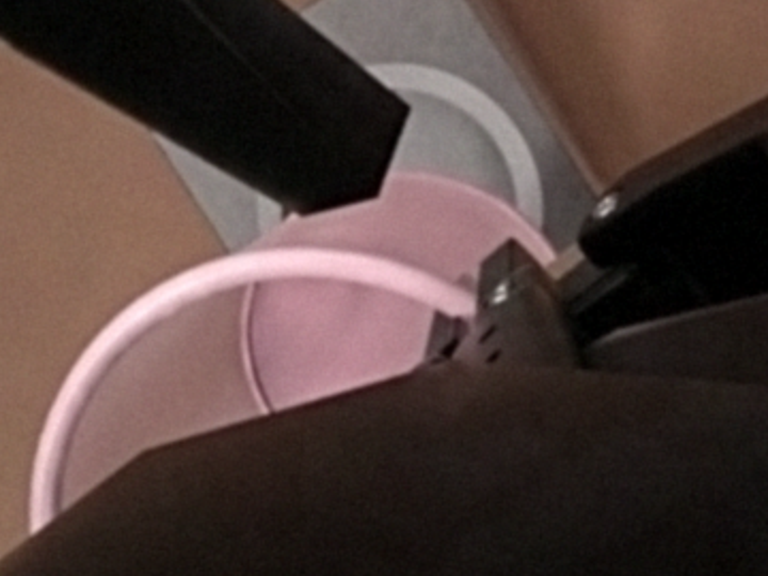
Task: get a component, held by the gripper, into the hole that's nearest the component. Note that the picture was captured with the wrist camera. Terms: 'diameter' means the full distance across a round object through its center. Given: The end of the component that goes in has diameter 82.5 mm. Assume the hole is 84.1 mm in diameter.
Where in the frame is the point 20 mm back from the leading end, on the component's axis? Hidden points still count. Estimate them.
(398, 365)
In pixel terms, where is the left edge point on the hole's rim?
(280, 206)
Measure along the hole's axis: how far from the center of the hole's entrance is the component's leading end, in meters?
Hard to tell from nearly end-on: probably 0.0760 to 0.1130 m. A look from the side would settle it.
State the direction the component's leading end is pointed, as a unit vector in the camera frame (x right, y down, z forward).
[0.09, -0.13, 0.99]
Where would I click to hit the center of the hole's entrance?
(397, 208)
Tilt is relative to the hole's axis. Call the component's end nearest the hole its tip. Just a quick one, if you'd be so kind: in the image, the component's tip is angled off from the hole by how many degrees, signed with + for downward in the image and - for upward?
-3°
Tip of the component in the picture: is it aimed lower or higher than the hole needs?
higher
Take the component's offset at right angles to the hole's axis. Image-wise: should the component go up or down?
Up
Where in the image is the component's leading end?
(411, 336)
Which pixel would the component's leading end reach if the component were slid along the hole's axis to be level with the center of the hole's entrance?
(469, 250)
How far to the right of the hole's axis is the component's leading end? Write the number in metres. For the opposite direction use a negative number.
+0.0255
